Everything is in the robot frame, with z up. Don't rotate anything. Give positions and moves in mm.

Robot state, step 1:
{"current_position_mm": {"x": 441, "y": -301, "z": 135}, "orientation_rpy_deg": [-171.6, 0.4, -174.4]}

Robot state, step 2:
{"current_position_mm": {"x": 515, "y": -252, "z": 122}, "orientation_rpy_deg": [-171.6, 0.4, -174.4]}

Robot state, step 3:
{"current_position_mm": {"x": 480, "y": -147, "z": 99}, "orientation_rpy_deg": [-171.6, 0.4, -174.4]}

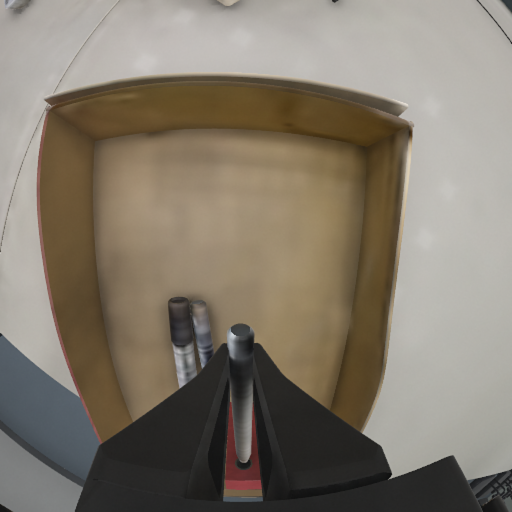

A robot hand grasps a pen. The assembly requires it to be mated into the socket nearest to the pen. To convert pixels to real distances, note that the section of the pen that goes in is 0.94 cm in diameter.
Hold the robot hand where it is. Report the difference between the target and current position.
{"x": 0, "y": 0, "z": 0}
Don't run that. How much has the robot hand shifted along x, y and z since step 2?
{"x": -35, "y": 105, "z": -23}
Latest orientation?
[-171.6, 0.4, -174.4]
